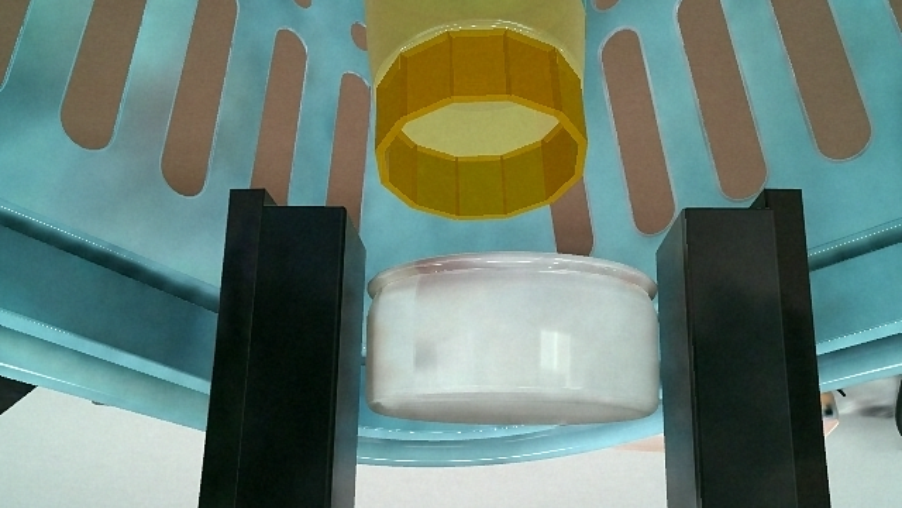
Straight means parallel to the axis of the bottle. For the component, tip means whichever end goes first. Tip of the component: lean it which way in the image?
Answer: Left

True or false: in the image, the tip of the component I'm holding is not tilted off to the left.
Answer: True

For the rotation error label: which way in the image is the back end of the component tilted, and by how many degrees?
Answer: Left, 3°

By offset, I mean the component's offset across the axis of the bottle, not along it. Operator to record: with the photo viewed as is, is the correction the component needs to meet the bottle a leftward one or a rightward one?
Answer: Leftward

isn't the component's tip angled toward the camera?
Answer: yes

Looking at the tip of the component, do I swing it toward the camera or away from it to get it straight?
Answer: Away

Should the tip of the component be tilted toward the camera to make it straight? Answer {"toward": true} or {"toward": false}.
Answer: {"toward": false}

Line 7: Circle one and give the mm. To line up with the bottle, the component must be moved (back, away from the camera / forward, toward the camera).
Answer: Back, away from the camera, 4 mm

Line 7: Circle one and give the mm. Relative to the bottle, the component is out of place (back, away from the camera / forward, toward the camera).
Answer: Forward, toward the camera, 4 mm

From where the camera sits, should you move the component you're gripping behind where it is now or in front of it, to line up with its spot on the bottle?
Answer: Behind
